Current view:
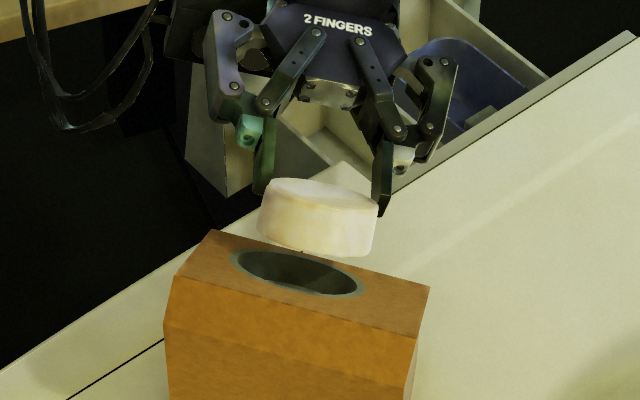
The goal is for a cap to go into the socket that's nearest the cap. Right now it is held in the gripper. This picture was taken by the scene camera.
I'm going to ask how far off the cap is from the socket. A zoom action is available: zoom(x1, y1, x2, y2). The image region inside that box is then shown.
zoom(180, 110, 430, 360)
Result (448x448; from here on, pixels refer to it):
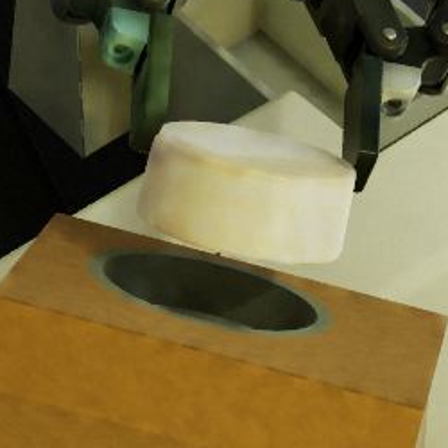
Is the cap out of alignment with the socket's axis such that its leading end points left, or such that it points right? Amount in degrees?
1 deg right
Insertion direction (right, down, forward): [-0.23, 0.95, 0.22]
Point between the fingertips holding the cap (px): [253, 168]
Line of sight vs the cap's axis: 77 deg
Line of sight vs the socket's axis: 75 deg
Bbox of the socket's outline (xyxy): [102, 253, 316, 330]
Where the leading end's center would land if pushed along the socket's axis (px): [223, 292]
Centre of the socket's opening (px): [210, 291]
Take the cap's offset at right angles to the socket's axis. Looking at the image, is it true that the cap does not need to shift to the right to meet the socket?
Yes
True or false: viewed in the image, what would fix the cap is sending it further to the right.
False
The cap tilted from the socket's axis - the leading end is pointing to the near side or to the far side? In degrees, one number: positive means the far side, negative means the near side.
-1
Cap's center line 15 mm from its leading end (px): [248, 186]
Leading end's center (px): [237, 234]
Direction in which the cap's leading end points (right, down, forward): [-0.21, 0.96, 0.20]
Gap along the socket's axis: 18.0 mm
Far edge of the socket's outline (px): [217, 264]
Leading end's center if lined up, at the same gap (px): [224, 233]
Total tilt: 2 deg
